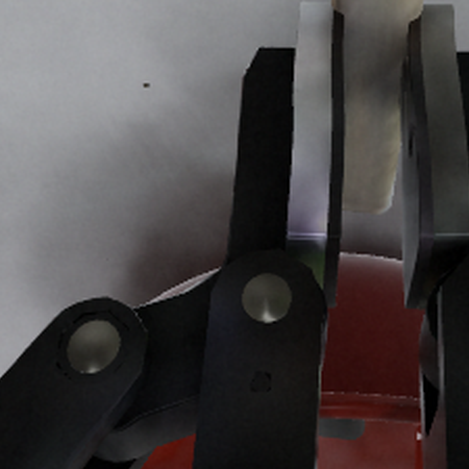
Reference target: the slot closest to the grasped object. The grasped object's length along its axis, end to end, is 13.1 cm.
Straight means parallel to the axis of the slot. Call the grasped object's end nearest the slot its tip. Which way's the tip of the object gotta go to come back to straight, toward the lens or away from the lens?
Toward
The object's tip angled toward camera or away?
away
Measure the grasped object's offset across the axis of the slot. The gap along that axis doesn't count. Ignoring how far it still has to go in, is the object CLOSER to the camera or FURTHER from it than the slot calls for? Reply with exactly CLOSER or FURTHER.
FURTHER
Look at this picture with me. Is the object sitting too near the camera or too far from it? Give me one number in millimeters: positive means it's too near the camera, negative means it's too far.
-9 mm
